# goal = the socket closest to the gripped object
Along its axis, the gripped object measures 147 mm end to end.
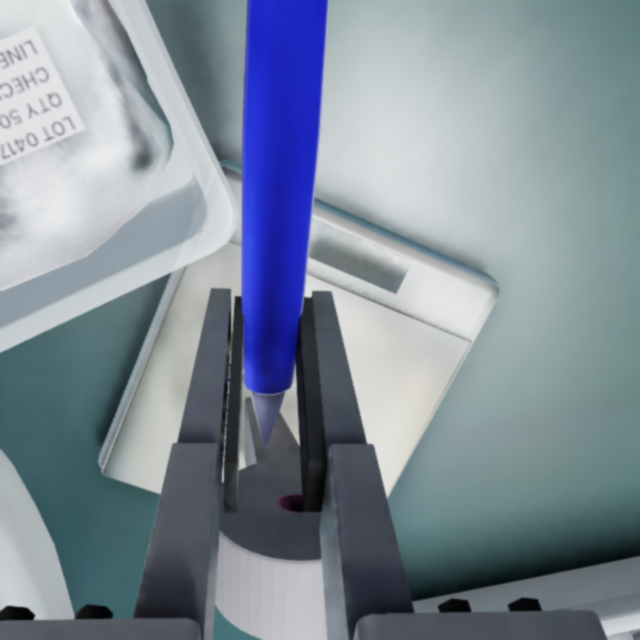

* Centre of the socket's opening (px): (298, 503)
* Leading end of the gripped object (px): (265, 448)
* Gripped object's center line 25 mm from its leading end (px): (268, 386)
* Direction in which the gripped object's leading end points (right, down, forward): [-0.09, 0.68, 0.72]

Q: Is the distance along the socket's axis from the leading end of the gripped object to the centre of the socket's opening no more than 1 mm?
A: No
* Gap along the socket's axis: 20.9 mm
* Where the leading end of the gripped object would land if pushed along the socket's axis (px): (263, 519)

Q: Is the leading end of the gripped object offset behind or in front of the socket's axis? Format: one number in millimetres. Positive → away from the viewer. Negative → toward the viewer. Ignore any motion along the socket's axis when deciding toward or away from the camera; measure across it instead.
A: -7.4

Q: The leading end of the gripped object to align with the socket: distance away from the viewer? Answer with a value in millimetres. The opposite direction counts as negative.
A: +7.4

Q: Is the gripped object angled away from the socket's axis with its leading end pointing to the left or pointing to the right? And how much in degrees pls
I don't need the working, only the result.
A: Left, 2°

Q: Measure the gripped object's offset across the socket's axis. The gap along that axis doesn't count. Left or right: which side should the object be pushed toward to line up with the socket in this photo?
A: right

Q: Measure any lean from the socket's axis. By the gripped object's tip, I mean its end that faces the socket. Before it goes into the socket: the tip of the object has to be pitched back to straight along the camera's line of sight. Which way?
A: Toward the lens
